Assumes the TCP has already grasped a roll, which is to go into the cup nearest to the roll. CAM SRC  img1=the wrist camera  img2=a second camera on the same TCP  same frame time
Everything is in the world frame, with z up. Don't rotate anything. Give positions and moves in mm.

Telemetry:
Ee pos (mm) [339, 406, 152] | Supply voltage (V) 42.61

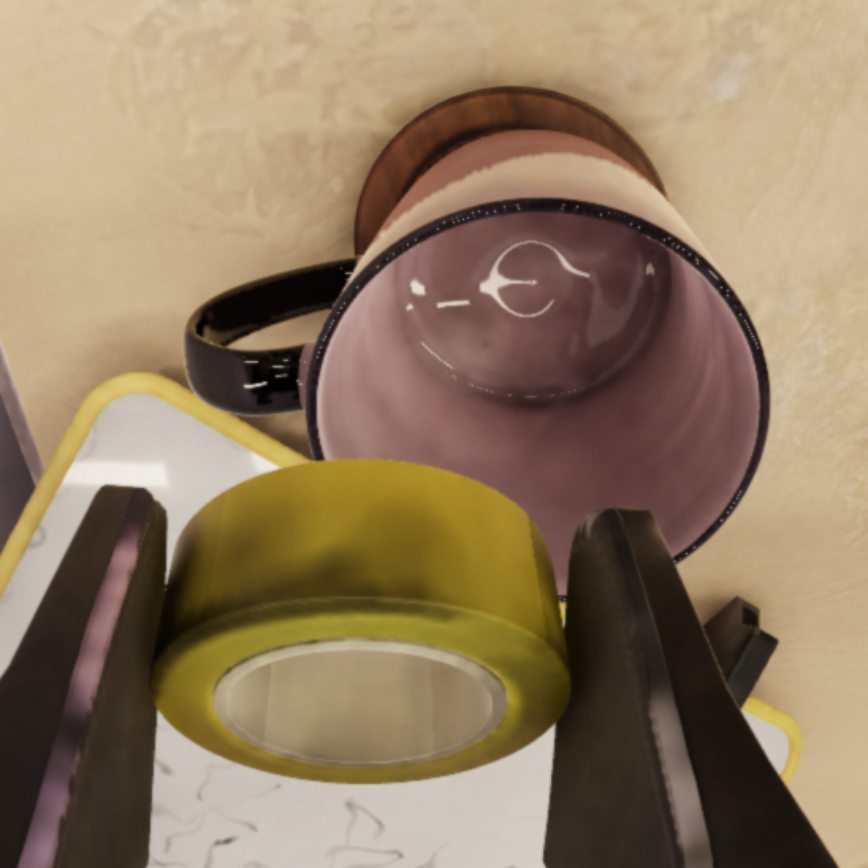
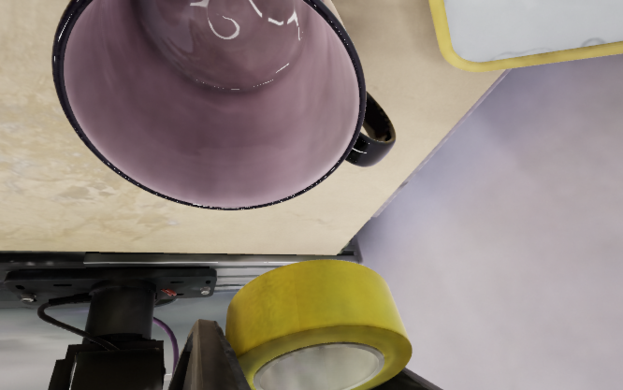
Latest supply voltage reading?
42.61 V
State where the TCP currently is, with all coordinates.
[339, 406, 152]
